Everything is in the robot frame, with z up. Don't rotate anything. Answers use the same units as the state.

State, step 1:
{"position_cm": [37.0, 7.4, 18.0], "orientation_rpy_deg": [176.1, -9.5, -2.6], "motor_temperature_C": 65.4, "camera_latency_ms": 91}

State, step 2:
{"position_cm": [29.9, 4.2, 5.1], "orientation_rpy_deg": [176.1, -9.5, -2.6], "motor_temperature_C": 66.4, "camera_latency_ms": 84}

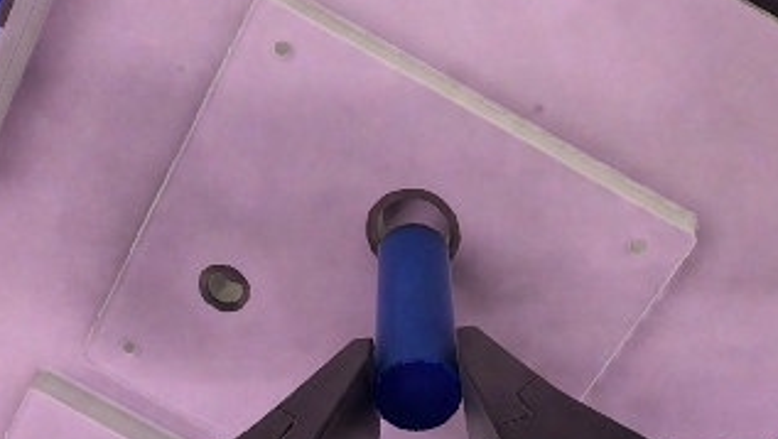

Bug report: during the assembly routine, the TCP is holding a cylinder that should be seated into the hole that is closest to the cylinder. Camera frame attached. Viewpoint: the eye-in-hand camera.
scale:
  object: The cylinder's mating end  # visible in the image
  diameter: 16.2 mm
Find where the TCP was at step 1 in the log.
[37.0, 7.4, 18.0]
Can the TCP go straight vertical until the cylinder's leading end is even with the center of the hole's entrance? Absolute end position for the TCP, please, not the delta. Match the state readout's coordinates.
[29.9, 4.2, 4.8]
